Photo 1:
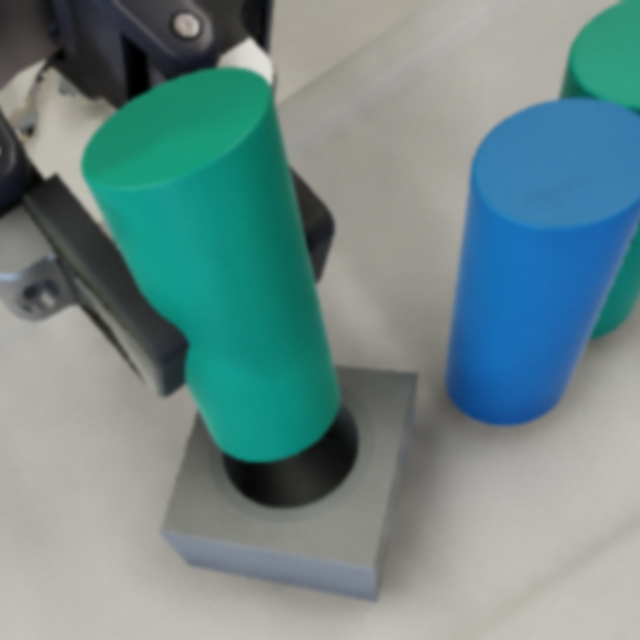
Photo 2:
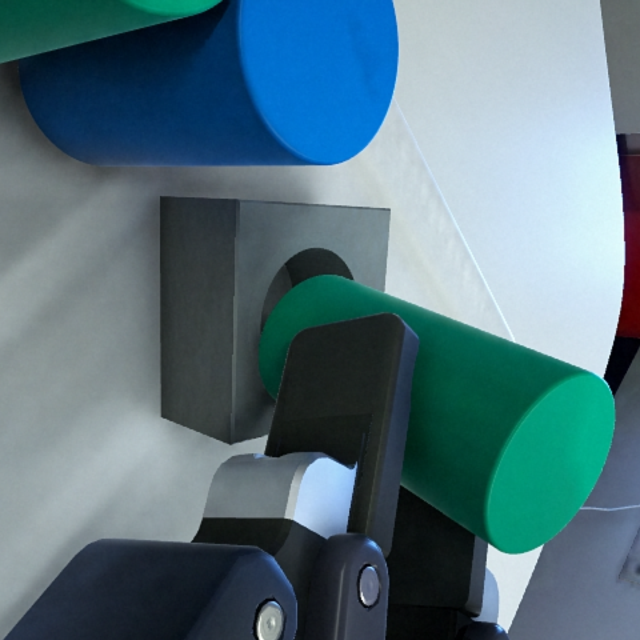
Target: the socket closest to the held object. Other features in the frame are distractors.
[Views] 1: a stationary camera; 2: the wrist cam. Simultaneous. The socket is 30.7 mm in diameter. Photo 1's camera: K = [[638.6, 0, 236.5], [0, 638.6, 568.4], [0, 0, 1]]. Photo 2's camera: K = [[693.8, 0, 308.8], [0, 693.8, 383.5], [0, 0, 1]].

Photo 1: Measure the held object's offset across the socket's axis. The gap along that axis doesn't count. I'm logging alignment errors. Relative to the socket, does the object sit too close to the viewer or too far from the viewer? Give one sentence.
It sits too far from the viewer.
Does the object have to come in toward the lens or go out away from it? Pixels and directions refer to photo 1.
in
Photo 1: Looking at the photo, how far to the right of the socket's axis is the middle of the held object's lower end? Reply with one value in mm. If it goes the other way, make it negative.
-1.1
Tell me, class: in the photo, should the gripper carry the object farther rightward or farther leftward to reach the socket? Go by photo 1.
It should carry it farther rightward.
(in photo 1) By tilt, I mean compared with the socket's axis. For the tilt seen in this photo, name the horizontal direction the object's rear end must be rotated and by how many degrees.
Right, 2°
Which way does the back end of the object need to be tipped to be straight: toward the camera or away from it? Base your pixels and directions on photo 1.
The back end needs to be tipped toward the camera.
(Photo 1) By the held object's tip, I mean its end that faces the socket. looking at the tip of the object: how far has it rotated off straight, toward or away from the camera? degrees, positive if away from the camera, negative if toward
-12°
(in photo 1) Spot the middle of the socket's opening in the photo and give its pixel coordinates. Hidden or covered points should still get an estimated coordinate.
[289, 445]
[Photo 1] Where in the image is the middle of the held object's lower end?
[273, 409]
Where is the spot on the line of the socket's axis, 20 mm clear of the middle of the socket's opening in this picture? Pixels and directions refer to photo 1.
[274, 394]
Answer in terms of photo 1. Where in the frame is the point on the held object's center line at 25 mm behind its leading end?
[240, 317]
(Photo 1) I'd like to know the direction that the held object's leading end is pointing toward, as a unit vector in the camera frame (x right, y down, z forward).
[0.29, 0.49, 0.82]
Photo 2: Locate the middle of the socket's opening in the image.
[312, 319]
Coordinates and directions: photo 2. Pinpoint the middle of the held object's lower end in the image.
[316, 343]
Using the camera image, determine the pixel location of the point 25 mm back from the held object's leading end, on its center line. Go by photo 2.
[397, 385]
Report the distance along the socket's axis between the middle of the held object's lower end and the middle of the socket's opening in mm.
6.0 mm
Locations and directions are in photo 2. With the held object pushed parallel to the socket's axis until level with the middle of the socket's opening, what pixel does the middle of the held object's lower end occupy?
[296, 338]
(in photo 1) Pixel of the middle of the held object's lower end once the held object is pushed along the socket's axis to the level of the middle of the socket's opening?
[277, 424]
